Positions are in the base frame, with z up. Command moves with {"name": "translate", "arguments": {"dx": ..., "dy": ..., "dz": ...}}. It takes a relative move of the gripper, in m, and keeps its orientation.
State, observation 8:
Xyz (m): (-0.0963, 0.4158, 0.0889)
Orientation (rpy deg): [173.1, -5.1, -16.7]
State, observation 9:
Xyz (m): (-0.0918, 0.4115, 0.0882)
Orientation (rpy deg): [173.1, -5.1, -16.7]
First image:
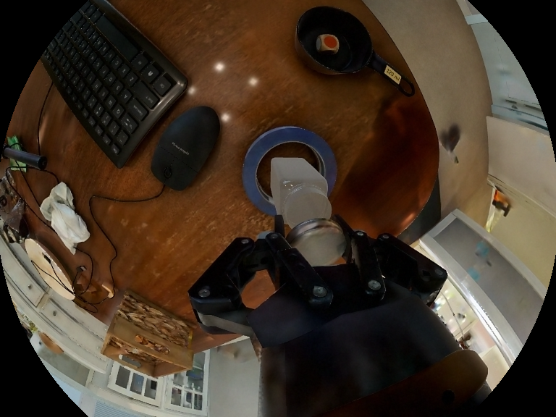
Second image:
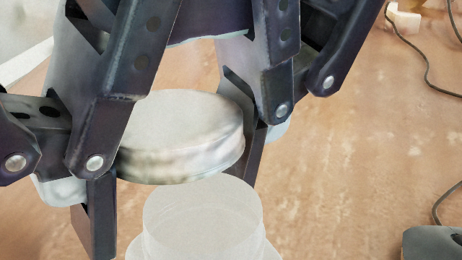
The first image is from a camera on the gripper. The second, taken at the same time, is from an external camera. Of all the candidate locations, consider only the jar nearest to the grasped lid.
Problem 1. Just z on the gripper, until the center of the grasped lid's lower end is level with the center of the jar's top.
{"name": "translate", "arguments": {"dx": 0.0000, "dy": 0.0000, "dz": -0.0144}}
